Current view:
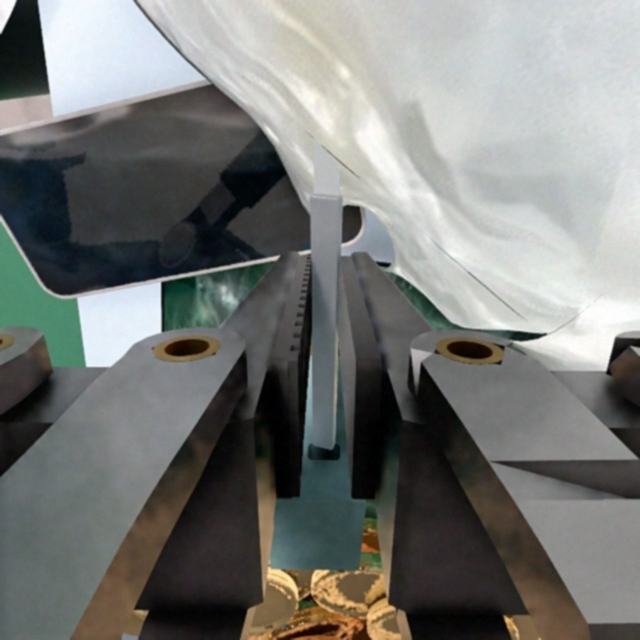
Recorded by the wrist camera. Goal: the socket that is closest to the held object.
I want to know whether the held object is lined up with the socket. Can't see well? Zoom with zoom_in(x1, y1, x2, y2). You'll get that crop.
zoom_in(260, 380, 360, 480)
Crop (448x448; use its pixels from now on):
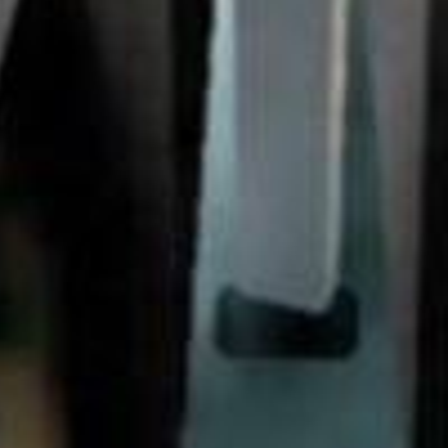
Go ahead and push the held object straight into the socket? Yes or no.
No. Turn the held object 17° anticlockwise, as seen from its rear end. Then guide it straight in.
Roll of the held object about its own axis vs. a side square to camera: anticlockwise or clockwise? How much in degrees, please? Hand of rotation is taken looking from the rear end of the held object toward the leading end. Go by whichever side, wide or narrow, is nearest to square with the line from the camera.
clockwise, 17°
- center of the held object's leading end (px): (286, 290)
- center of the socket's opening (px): (286, 320)
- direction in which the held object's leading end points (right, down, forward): [0.00, 0.84, 0.54]
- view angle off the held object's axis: 41°
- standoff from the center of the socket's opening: 3.3 mm
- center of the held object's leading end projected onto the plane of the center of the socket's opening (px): (285, 321)
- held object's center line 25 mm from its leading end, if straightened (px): (291, 29)
